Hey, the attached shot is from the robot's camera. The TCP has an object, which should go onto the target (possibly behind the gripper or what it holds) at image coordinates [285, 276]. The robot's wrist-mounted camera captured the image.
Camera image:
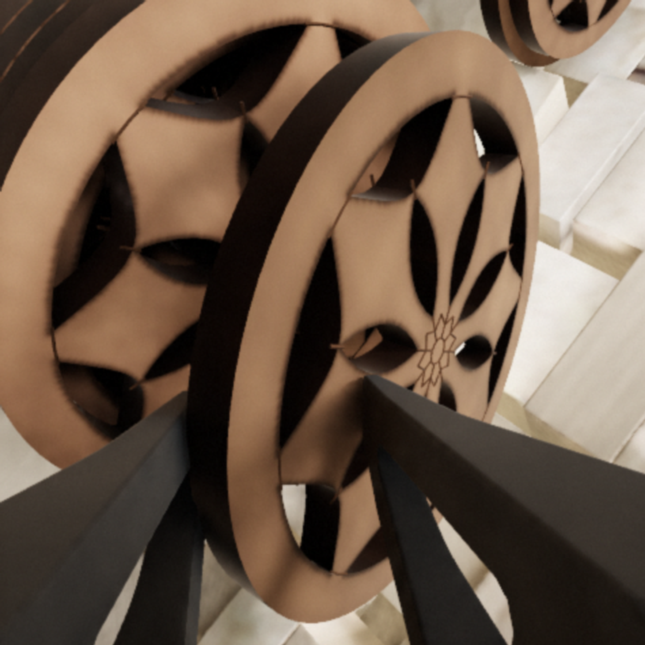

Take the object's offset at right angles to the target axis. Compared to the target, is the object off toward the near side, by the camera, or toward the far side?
Toward the far side, 16 mm.

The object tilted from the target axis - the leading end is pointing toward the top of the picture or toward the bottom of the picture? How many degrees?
Down, 15.8 degrees

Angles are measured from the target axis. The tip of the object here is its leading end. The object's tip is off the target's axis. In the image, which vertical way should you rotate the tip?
Up

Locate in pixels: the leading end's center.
[403, 340]

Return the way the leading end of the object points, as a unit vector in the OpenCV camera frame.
[-0.81, -0.27, 0.53]

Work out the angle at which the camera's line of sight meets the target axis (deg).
51.5 degrees

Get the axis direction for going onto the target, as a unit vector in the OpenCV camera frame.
[-0.70, -0.53, 0.48]

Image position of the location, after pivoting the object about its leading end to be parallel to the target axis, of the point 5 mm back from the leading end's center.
[418, 351]

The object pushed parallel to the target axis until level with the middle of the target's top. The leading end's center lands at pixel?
[323, 285]

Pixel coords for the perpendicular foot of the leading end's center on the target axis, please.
[370, 337]
